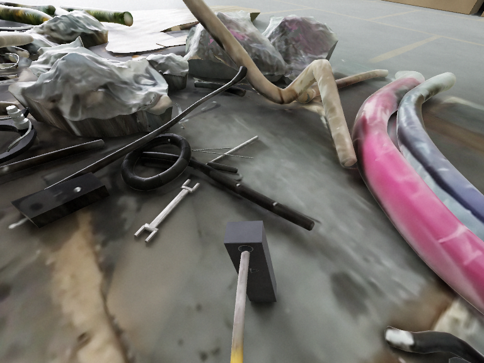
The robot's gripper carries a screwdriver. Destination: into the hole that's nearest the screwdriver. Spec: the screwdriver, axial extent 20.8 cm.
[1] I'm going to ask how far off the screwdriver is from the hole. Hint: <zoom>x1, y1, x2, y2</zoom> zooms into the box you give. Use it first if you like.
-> <zoom>210, 230, 310, 330</zoom>
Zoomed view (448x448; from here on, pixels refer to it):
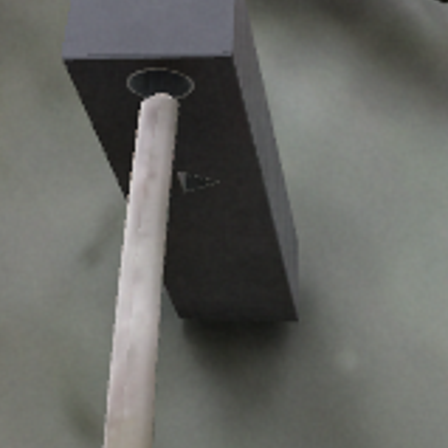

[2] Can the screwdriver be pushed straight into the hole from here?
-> Not yet. Swing the screwdriver's rear end 3 deg toward the camera, pivoting on its leading end. Move the screwdriver 9.6 mm away from the camera. Then push it straight in.

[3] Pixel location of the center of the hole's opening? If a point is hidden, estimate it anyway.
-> (160, 84)

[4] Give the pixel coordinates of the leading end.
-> (160, 98)

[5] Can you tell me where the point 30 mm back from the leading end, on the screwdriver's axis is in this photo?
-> (137, 345)

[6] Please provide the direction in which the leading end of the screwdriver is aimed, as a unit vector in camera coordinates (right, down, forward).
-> [0.10, -0.73, 0.68]

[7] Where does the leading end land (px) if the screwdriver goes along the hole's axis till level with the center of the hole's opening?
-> (165, 48)

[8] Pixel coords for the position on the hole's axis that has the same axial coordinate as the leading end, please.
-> (155, 133)

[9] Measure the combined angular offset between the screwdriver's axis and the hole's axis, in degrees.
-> 3 deg
